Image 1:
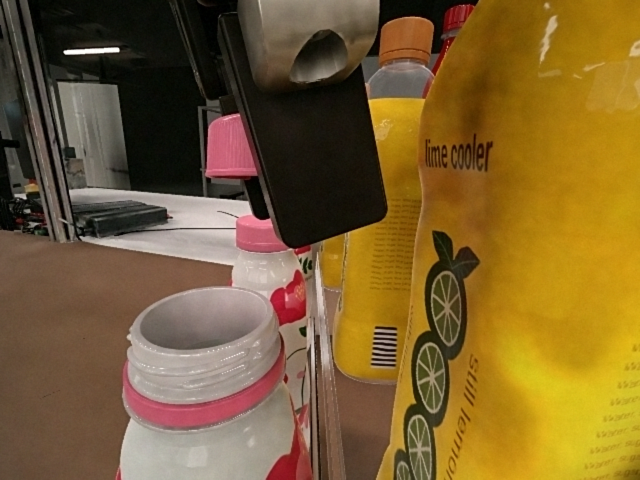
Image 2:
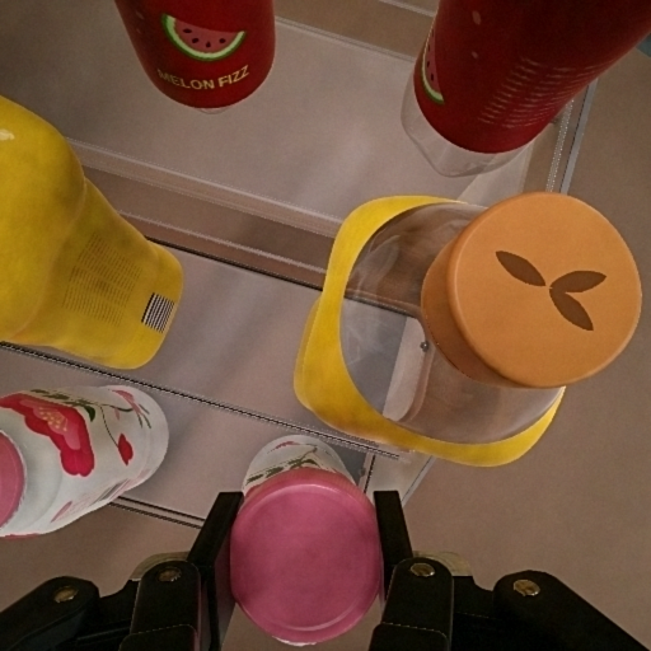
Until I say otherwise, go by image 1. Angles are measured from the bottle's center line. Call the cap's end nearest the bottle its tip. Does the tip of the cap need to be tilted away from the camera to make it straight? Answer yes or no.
yes
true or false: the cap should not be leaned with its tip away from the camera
false
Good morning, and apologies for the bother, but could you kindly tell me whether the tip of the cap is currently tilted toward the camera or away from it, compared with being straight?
Toward
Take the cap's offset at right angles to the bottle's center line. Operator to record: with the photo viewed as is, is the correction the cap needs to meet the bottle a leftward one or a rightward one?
Leftward
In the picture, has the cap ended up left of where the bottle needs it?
No
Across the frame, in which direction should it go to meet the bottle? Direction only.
left
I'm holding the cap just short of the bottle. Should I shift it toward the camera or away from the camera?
I should shift it toward the camera.
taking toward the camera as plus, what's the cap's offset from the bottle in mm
-1.9 mm
